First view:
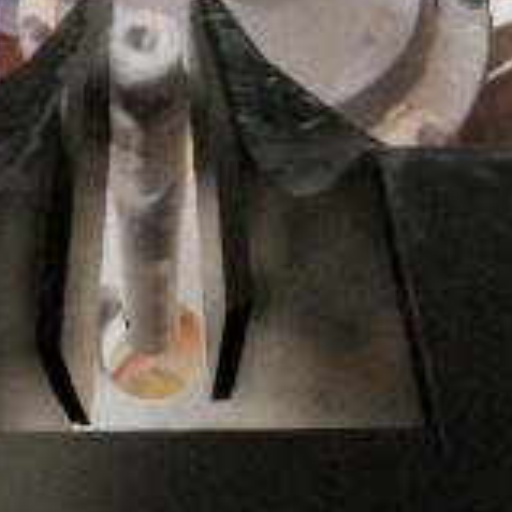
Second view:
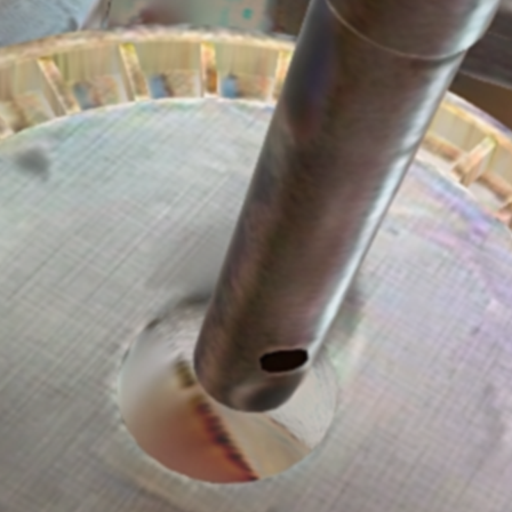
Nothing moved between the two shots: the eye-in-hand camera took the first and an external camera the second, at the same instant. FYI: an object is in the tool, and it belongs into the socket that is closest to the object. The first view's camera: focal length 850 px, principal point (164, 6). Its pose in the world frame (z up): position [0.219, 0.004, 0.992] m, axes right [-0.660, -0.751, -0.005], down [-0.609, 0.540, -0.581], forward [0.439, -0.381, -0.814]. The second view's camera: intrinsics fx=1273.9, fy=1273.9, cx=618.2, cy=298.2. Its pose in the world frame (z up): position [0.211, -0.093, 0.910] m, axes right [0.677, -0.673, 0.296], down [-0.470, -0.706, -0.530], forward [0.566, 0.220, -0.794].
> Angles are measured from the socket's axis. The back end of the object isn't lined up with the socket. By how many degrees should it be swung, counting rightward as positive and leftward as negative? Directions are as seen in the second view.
-7°

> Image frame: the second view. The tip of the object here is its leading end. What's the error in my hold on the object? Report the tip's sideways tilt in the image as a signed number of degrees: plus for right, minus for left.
-7°

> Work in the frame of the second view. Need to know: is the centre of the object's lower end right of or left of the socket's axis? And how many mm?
2.0 mm right

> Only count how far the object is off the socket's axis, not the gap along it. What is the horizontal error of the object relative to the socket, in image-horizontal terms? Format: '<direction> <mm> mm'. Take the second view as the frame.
right 2.0 mm

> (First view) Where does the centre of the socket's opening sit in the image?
(153, 344)

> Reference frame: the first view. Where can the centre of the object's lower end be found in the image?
(151, 330)

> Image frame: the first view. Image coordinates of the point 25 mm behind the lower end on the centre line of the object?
(150, 288)

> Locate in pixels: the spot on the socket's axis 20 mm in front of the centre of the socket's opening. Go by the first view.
(152, 323)

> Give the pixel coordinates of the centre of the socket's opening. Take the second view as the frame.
(230, 386)

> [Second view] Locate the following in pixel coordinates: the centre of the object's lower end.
(249, 364)

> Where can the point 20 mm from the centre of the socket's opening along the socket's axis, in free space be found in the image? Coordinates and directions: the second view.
(239, 304)

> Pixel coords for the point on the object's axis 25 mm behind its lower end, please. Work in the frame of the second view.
(293, 259)

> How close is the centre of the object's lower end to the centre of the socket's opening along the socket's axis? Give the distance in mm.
5.6 mm

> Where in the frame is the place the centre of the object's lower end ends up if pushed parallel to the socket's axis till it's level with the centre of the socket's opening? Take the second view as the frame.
(246, 385)

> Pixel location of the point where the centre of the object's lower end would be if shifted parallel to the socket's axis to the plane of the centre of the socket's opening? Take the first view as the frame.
(152, 336)

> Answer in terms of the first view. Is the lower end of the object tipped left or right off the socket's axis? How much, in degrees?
0 degrees

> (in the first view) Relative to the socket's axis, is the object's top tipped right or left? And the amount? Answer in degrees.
0 degrees
